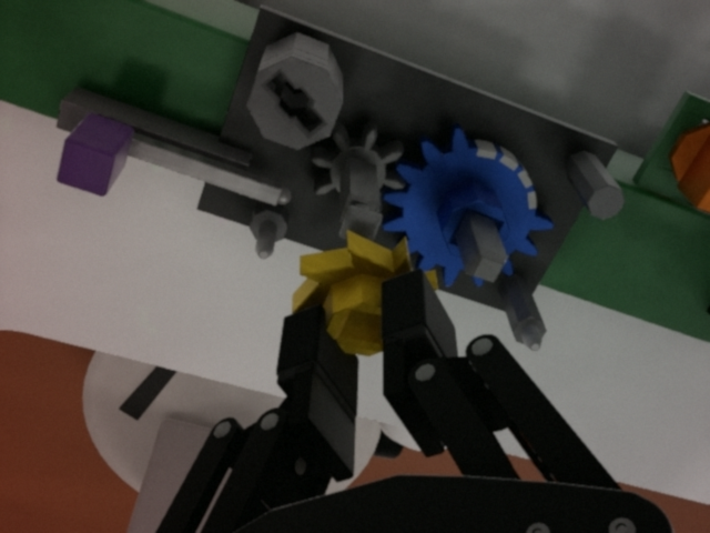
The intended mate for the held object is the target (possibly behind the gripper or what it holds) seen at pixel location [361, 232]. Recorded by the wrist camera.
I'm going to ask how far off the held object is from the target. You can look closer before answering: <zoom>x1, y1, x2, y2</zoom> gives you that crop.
<zoom>270, 190, 490, 410</zoom>
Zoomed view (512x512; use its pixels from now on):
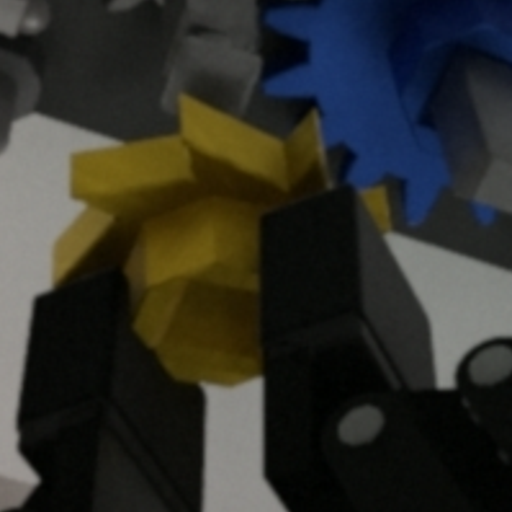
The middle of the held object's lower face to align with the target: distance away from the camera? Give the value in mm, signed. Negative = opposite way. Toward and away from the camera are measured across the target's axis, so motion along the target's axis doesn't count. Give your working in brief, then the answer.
Leading end at (216, 213), target at (212, 98)
Gap along the axis ≈ 14.5 mm
Pushed straight on, it lands at (213, 140)
Its miss has a component of 41.9 px away from the camera
Scale that way ≈ 8.94 px/mm
Offset = 41.9 / 8.94 = 4.7 mm
Answer: -4.7
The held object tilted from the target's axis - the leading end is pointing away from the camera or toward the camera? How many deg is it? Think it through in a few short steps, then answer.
Leading end at (216, 213)
10 mm back along its center line: (221, 295)
If it were straight, that would be at (219, 271)
The difference has a component of 26.1 px away from the camera
At about 9.52 px/mm, that's 26.1 / 9.52 = 2.7 mm
Its back end leans asin(2.7 / 10) = 16° that way, so its leading end points toward the camera
Answer: 16° toward
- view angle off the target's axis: 27°
